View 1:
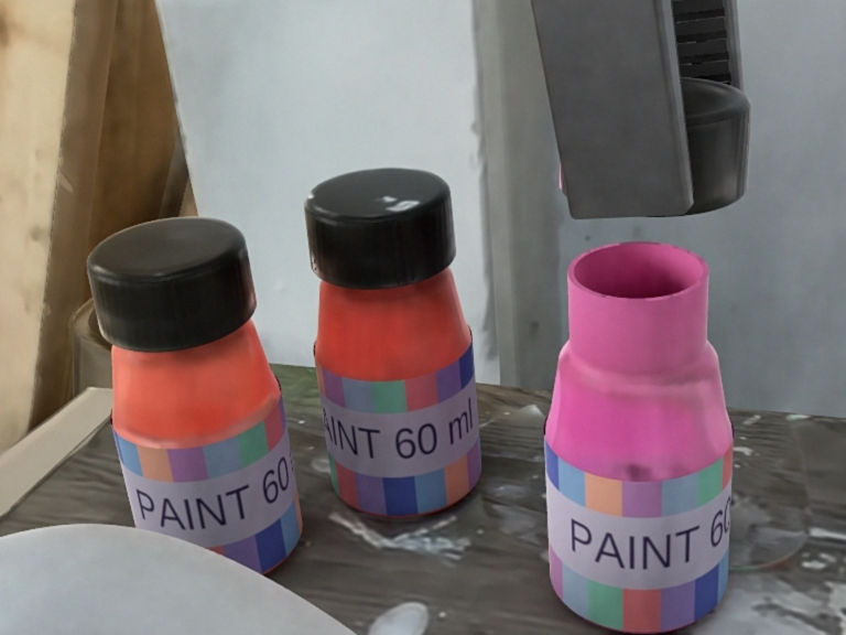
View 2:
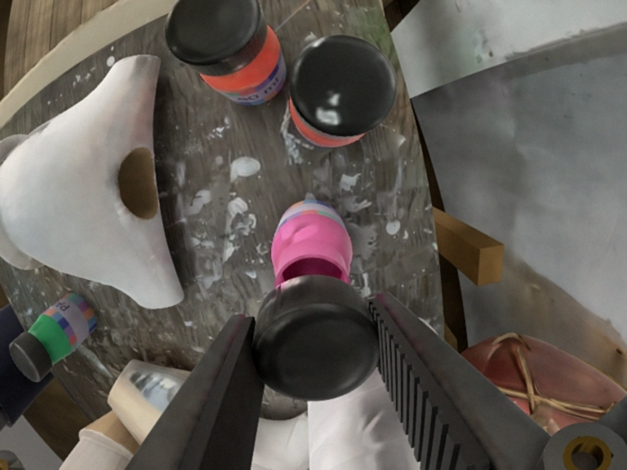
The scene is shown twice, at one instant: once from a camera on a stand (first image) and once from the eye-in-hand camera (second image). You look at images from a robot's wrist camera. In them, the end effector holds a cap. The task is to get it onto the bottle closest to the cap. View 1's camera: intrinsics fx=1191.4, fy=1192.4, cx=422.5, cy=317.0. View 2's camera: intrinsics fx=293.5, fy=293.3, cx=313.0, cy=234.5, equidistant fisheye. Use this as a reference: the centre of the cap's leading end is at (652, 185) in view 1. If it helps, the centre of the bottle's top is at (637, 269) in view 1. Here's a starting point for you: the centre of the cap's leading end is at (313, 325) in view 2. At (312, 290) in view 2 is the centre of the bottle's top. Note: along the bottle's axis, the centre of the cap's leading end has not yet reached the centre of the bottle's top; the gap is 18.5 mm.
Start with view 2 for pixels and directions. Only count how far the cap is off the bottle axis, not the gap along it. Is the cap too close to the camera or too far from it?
Too far

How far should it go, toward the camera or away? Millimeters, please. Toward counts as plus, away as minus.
+3.1 mm

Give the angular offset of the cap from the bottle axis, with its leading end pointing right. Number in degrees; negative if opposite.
-3.1

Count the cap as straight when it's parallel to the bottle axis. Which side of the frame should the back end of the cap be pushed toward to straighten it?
Left
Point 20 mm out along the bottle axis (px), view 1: (637, 176)
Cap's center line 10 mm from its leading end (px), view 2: (315, 344)
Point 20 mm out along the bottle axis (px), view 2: (313, 319)
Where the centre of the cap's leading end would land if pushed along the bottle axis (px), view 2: (312, 297)
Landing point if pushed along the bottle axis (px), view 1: (651, 272)

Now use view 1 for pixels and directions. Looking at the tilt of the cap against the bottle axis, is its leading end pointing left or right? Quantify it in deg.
1.4 degrees left
